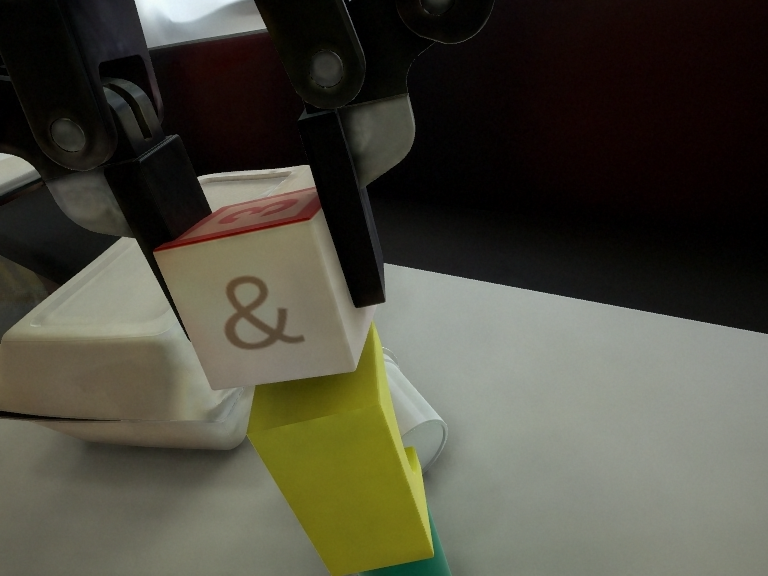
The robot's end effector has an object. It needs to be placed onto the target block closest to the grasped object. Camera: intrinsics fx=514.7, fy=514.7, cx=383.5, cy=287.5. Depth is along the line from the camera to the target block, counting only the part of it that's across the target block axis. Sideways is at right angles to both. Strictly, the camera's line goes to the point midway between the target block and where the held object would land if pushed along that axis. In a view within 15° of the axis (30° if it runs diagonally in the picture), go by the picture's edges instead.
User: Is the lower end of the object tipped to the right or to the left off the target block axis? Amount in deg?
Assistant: 4.4° left
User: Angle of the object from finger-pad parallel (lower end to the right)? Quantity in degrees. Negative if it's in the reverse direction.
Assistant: 0.4
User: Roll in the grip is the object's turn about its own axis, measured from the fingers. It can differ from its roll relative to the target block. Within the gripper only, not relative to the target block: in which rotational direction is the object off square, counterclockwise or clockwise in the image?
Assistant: Clockwise
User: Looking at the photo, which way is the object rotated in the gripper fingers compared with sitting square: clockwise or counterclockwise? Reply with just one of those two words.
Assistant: clockwise
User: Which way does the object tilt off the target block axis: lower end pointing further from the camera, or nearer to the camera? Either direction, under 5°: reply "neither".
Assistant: nearer
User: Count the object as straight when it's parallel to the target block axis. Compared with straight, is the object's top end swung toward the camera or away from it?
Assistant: The top end is swung away from the camera.
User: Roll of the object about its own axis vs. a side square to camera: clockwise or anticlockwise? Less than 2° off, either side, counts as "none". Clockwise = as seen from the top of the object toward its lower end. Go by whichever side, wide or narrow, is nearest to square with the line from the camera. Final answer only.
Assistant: clockwise
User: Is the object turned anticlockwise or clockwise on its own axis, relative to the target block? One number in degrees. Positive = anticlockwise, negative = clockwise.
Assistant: -8.7
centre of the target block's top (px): (314, 370)
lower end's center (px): (302, 343)
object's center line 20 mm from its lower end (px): (274, 258)
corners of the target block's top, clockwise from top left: (261, 343), (373, 317), (381, 404), (243, 435)
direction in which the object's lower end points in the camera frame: [0.23, 0.90, 0.37]
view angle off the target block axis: 50.3°
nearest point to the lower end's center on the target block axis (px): (303, 344)
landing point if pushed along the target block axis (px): (314, 369)
